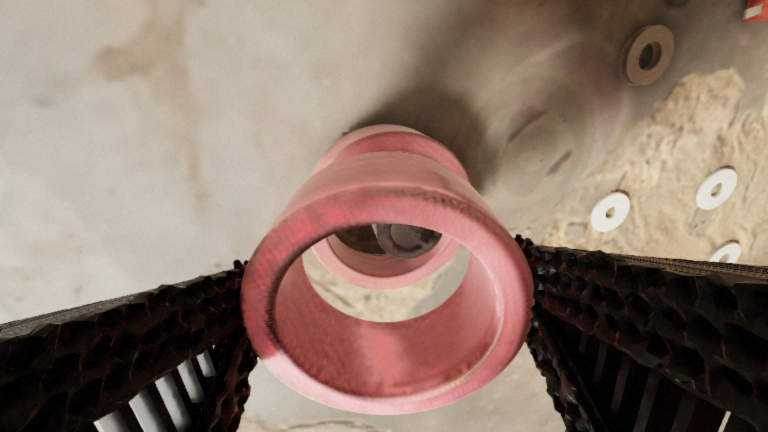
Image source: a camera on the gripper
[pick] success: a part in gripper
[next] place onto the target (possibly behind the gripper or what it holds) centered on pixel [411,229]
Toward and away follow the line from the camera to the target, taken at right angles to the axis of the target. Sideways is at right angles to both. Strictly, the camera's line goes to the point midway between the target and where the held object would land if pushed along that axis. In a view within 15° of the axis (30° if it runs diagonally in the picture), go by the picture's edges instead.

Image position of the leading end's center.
[386, 257]
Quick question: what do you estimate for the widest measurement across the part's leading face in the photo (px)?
219 px
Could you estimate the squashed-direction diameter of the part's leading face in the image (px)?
186 px
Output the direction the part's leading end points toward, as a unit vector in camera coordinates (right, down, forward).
[-0.01, -0.43, 0.90]
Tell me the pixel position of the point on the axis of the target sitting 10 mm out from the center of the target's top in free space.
[419, 241]
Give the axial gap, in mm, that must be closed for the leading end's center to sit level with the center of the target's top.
21.5 mm
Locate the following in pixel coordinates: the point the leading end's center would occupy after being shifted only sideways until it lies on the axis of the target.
[429, 257]
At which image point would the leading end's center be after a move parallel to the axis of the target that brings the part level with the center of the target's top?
[374, 229]
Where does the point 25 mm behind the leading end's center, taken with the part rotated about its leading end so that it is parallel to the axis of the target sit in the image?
[406, 309]
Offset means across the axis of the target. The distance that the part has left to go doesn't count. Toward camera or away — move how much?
7.9 mm away from the camera.
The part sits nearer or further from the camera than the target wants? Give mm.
Nearer, 7.9 mm.
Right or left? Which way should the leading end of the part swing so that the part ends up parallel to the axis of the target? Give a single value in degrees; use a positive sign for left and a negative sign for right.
+11
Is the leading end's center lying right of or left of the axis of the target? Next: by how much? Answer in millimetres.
left, 12.8 mm
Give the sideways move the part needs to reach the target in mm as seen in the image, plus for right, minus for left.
+12.8 mm
